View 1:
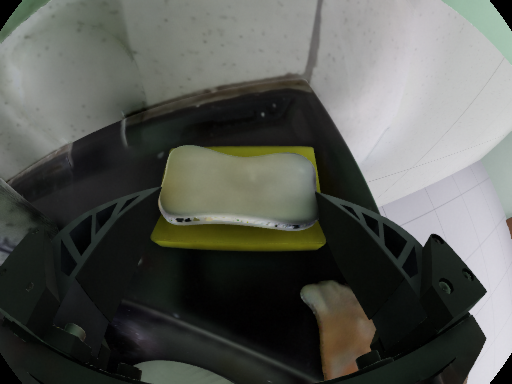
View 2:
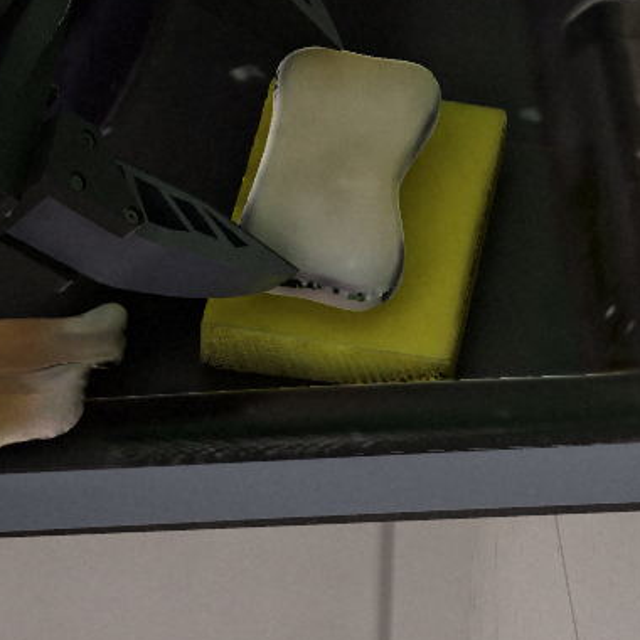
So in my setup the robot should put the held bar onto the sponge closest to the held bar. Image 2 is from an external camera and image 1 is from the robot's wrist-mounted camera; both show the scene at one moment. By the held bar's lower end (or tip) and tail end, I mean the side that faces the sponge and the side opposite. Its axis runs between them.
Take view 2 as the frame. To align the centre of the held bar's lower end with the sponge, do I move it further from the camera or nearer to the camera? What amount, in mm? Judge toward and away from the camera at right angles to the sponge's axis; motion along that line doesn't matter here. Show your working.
View 2: lower end at (335, 195), sponge at (358, 212)
View 1: lower end at (241, 192), sponge at (237, 189)
Let g be the gap along the axis, d the offset away from view 2's camera, and s the offset to the right in view 2
s ≈ -6.8 mm
In view 2 it looks 4.9 mm out along the axis: 0.73 g + 0.68 d = 4.9
In view 1 it looks 2.2 mm across the axis (right is positive): -1.0 d + 0.01 s = 2.2
Solving: g = 8.8 mm, d = -2.3 mm
=> Further, 2.3 mm

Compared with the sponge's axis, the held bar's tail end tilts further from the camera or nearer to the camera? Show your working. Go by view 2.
If it were straight, the held bar would be seen about 47° from end-on
It's seen about 41° from end-on
Its tail end leans 47 - 41 = 6° nearer to the camera, so its lower end points further from the camera
=> Nearer

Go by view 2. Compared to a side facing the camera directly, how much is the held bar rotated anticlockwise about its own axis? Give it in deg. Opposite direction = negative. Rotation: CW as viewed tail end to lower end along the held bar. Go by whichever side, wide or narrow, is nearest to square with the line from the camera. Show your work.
Across its lower end, its midline runs from (258, 180) to (412, 209)
Square to the camera, that would run from (257, 186) to (413, 203)
So it's rolled about 5° clockwise
=> -5

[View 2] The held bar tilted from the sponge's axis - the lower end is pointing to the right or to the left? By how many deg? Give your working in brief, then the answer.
Lower end at (335, 195)
10 mm back along its center line: (337, 172)
If it were straight, that would be at (335, 169)
The difference has a component of 2.1 px to the right
At about 3.54 px/mm, that's 2.1 / 3.54 = 0.6 mm
Its tail end leans asin(0.6 / 10) = 3° that way, so its lower end points to the left
=> Left, 3°

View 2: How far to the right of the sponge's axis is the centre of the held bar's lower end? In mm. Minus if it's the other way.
-6.8
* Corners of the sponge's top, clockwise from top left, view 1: (168, 146), (313, 145), (327, 244), (148, 241)
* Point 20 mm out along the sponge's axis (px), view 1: (234, 172)
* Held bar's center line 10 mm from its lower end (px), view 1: (242, 183)
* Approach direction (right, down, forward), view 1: [-0.01, 0.43, 0.90]
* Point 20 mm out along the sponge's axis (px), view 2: (360, 161)
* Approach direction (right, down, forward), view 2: [-0.04, 0.71, 0.70]
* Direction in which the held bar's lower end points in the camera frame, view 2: [-0.10, 0.63, 0.77]
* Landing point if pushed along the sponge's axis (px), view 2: (334, 217)
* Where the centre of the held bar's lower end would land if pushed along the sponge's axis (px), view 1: (242, 198)
